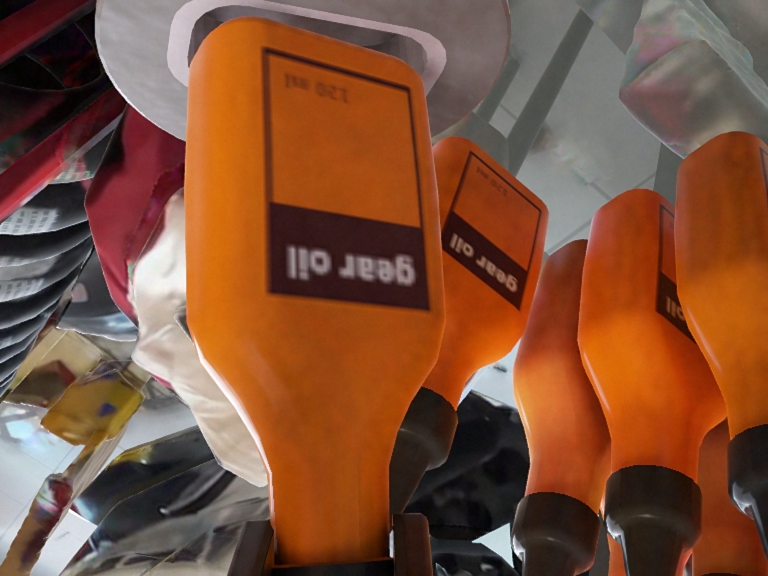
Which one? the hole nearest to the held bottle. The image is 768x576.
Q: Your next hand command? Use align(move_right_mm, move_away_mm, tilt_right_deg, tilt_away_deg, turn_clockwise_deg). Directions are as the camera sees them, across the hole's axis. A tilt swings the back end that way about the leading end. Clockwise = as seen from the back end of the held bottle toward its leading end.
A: align(-0.1, 0.7, 0, -3, -11)
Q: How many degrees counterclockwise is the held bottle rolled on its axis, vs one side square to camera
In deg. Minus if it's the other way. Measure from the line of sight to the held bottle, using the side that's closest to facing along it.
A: -27
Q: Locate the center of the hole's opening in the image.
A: (309, 63)
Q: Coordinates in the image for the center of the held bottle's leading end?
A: (309, 68)
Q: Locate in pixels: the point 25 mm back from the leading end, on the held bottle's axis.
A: (313, 157)
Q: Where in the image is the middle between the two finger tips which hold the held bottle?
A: (336, 561)
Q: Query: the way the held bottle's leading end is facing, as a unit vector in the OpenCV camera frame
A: [-0.07, -0.94, 0.32]
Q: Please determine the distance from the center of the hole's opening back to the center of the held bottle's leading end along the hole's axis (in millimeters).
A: 2
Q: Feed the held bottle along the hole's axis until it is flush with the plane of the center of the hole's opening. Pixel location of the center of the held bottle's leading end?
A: (309, 61)
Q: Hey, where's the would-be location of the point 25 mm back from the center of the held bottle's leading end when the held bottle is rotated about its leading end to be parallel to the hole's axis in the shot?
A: (312, 155)
